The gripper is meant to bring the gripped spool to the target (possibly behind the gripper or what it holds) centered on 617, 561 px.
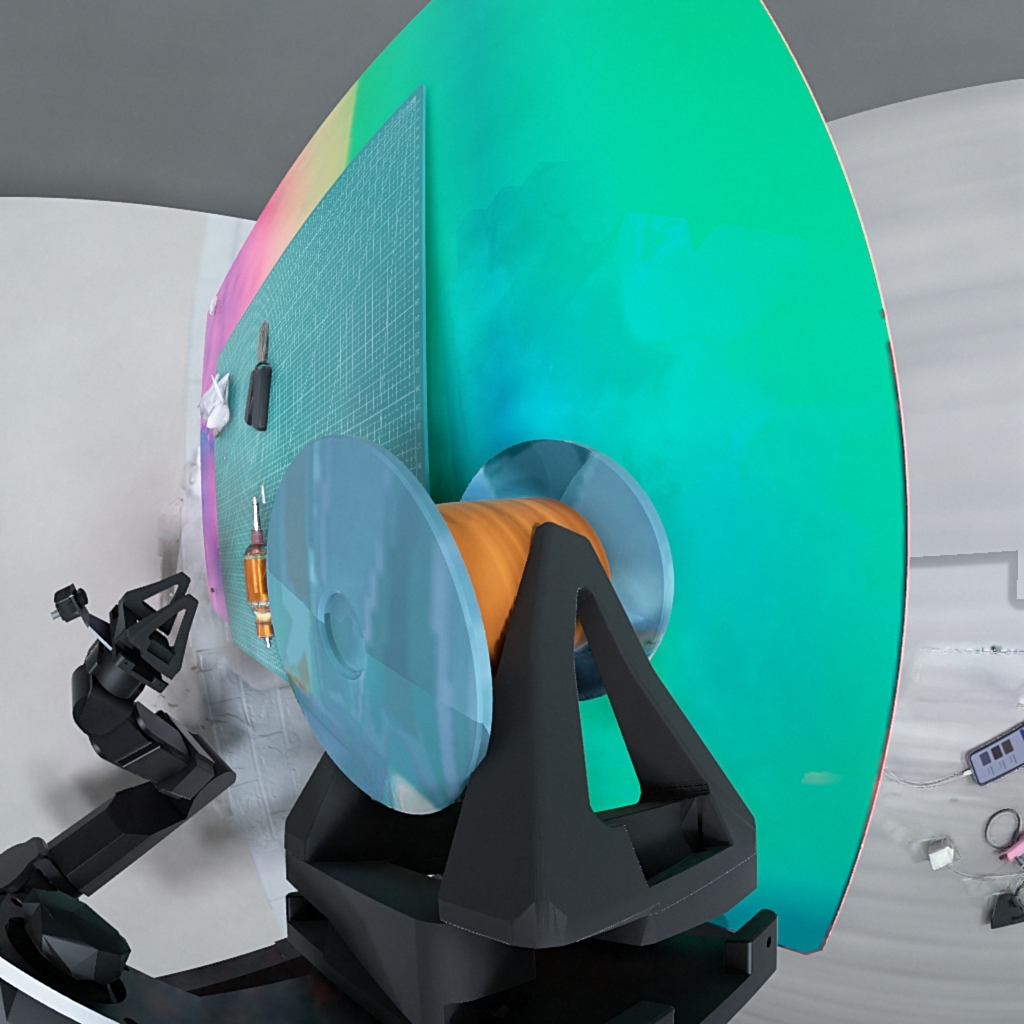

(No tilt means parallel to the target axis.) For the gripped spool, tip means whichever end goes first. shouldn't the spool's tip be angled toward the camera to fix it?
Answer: yes
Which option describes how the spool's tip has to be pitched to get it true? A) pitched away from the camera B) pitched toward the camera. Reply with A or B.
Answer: B
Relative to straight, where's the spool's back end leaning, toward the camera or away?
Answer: It's leaning toward the camera.
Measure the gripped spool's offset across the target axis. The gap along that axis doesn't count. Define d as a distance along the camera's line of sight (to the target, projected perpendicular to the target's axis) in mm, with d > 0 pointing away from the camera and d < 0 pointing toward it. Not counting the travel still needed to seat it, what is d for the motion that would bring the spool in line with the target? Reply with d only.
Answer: 7.4
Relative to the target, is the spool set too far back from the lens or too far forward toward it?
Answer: Too far forward toward the lens, 7.4 mm.
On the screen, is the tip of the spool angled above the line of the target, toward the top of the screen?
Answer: Yes
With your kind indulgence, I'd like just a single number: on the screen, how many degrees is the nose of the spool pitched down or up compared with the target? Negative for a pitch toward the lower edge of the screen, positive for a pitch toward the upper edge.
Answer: +4°
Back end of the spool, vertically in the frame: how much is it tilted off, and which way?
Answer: 4°, down
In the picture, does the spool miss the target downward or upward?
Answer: It misses upward in the picture.
